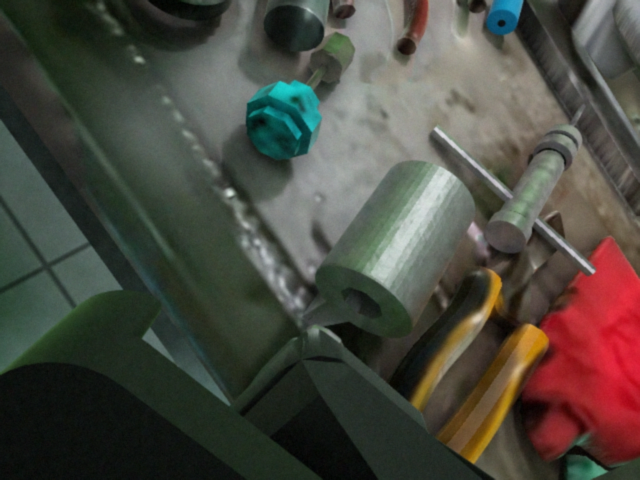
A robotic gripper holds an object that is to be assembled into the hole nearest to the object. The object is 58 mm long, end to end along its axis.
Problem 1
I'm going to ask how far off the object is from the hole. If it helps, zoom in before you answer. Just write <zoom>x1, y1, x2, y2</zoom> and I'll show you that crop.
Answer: <zoom>310, 270, 430, 390</zoom>
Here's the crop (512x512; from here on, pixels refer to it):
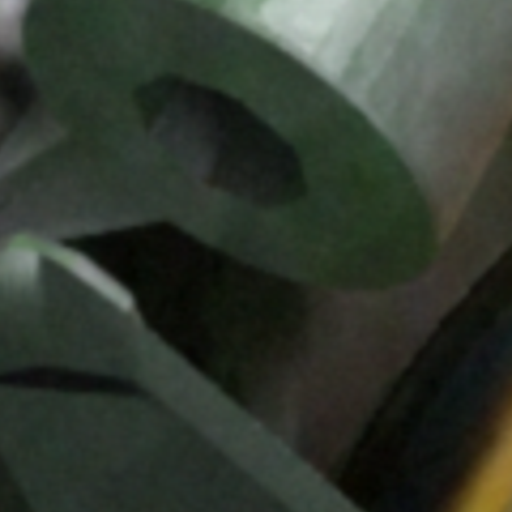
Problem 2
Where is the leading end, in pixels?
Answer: (74, 282)
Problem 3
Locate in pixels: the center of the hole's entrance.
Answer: (219, 142)
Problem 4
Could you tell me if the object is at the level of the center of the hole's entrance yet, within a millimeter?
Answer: no
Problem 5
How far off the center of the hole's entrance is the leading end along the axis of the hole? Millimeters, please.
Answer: 16.9 mm
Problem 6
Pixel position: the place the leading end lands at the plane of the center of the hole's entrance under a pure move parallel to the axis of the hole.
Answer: (196, 94)
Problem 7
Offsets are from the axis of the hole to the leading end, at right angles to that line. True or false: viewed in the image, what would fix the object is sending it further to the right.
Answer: True
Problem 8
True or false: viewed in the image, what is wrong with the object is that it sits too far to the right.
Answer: False
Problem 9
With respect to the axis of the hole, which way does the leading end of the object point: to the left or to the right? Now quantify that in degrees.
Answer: 1 deg left
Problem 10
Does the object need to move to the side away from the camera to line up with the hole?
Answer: Yes
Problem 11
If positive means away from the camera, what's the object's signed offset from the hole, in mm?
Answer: -4.4 mm
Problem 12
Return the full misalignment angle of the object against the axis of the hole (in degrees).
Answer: 1
